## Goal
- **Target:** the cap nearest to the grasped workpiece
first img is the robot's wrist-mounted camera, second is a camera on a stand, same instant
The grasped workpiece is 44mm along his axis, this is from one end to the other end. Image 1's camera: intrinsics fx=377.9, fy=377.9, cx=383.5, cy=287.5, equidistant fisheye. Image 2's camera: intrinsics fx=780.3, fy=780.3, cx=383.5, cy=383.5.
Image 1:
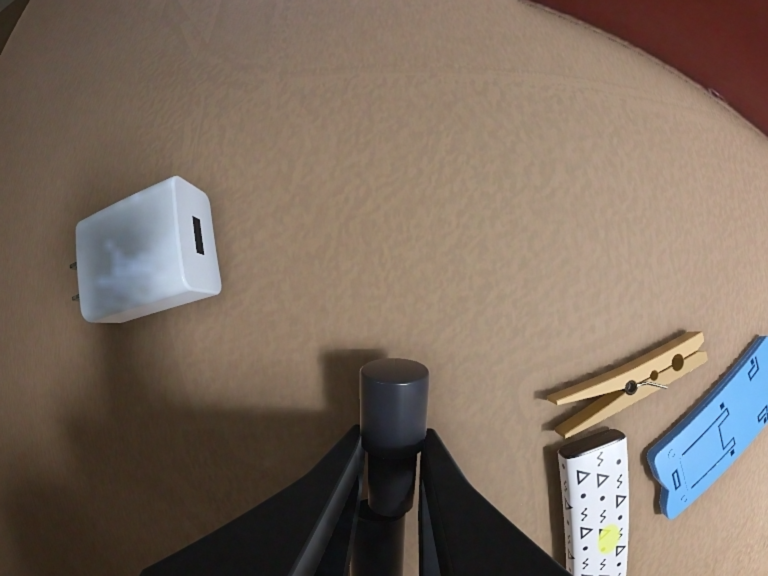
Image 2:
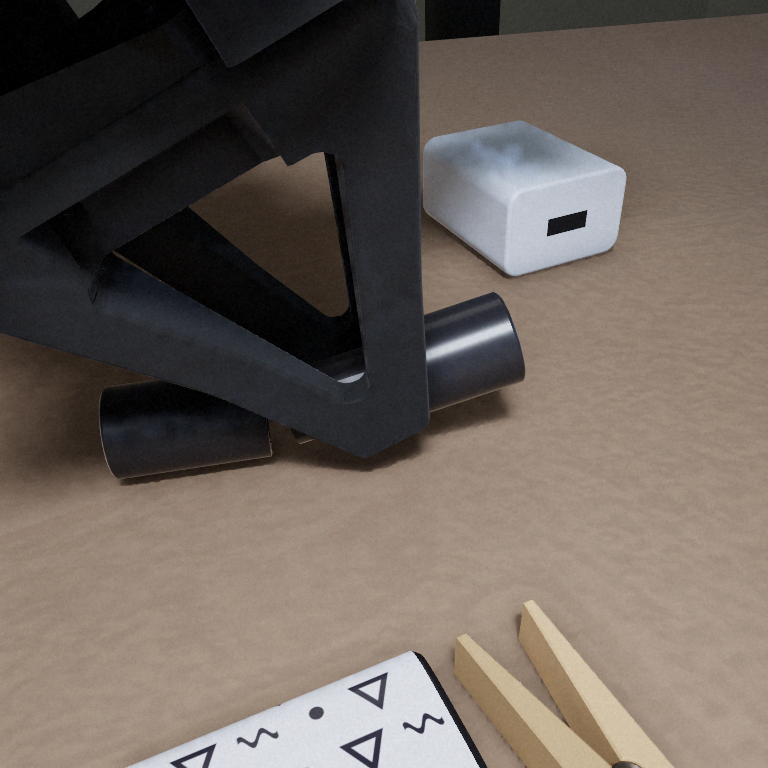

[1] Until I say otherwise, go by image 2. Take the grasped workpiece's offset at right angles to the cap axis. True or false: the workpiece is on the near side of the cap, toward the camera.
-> True
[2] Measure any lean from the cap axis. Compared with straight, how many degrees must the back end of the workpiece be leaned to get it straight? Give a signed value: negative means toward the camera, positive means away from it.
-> +9°
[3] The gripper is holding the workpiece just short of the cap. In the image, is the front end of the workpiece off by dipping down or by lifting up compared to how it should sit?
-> down
